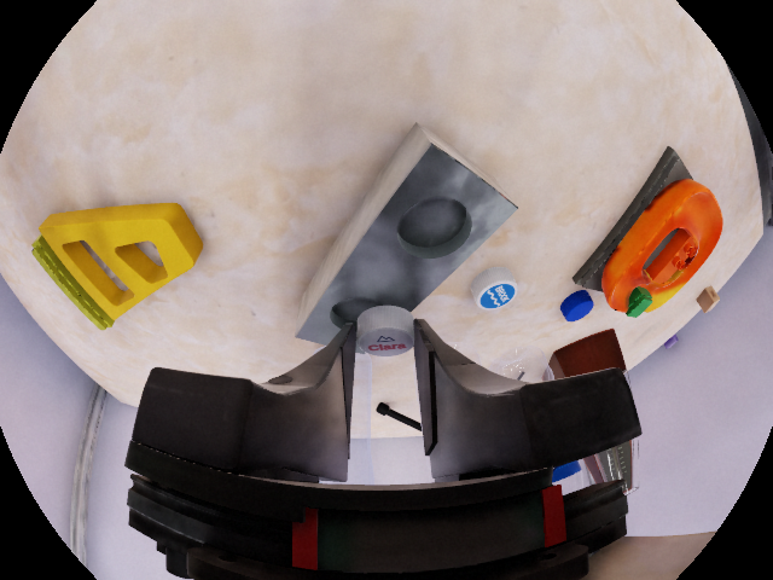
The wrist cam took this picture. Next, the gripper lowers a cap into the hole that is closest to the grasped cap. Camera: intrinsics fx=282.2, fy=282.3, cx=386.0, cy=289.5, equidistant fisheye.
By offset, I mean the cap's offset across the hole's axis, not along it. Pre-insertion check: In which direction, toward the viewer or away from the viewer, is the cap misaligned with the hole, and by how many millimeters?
Away from the viewer, 2 mm

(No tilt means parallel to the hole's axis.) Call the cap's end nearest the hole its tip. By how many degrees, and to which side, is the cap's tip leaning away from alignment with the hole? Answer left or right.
3.8 degrees, right

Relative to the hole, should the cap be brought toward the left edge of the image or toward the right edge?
It should be brought toward the left edge.
